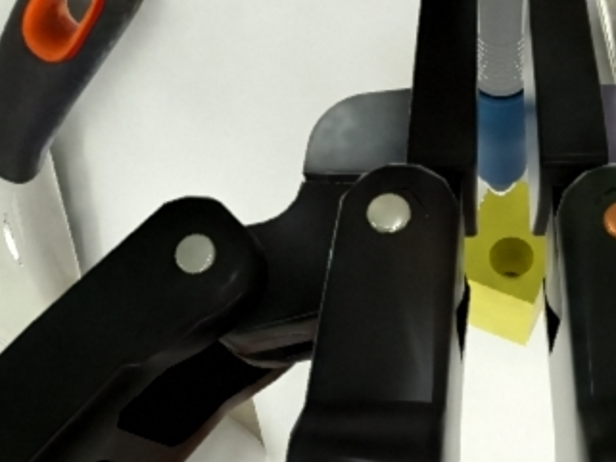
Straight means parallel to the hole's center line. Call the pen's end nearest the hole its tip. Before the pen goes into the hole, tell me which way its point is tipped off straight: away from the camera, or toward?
Away

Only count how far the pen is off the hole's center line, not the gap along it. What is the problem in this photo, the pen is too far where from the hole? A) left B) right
A

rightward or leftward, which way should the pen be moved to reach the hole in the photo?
rightward

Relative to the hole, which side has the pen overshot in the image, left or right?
Left

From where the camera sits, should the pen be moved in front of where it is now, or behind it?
in front

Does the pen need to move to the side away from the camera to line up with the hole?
No

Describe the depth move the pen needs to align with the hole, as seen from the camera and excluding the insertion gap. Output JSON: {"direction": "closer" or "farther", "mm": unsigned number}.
{"direction": "closer", "mm": 3.8}
